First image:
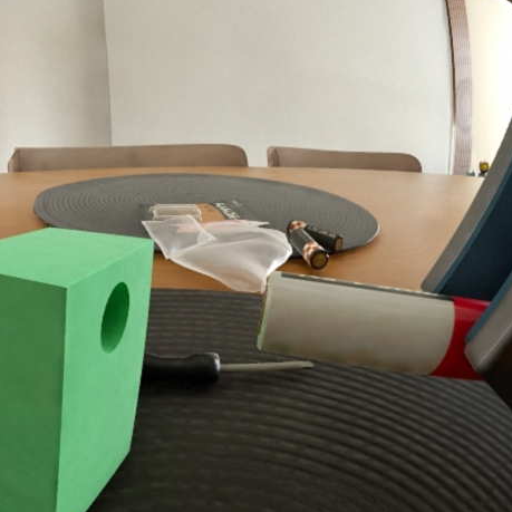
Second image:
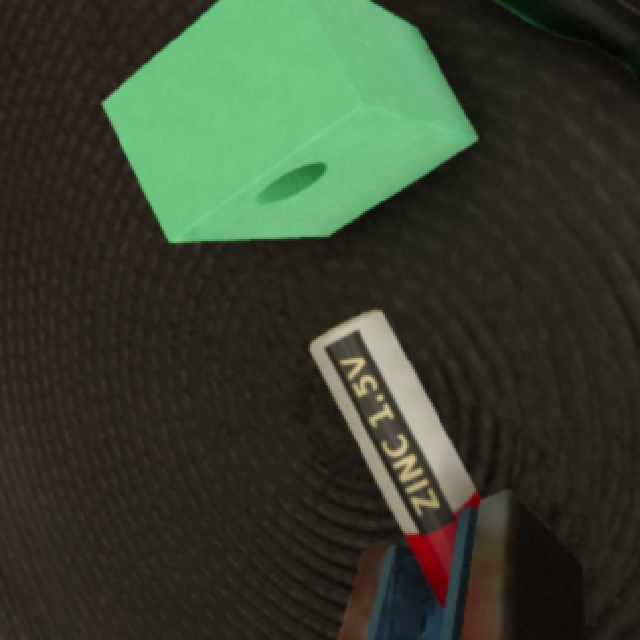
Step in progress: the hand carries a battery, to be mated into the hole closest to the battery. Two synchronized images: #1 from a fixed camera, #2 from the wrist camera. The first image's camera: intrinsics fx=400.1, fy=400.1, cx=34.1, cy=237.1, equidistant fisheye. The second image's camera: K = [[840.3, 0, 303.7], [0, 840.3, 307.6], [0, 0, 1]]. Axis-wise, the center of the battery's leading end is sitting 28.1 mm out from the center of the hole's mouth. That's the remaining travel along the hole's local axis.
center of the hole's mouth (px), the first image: (116, 318)
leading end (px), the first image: (261, 309)
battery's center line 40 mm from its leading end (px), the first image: (456, 337)
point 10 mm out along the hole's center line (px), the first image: (163, 327)
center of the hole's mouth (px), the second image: (291, 184)
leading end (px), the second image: (343, 325)
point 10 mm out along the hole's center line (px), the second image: (315, 231)
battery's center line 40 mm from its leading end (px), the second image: (453, 539)
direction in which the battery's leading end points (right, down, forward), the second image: [-0.45, -0.88, 0.14]
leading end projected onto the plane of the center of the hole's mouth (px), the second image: (271, 183)
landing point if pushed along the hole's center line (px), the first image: (117, 285)
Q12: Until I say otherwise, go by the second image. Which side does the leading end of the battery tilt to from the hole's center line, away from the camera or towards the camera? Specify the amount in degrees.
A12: 0°
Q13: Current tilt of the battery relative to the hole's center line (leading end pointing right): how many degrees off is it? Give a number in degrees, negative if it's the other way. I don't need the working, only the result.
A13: 0
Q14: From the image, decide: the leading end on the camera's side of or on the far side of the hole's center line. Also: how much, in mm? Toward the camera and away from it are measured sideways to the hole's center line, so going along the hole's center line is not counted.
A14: camera's side, 6.2 mm
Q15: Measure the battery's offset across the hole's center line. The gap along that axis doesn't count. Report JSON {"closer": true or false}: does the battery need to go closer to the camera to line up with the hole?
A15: {"closer": false}
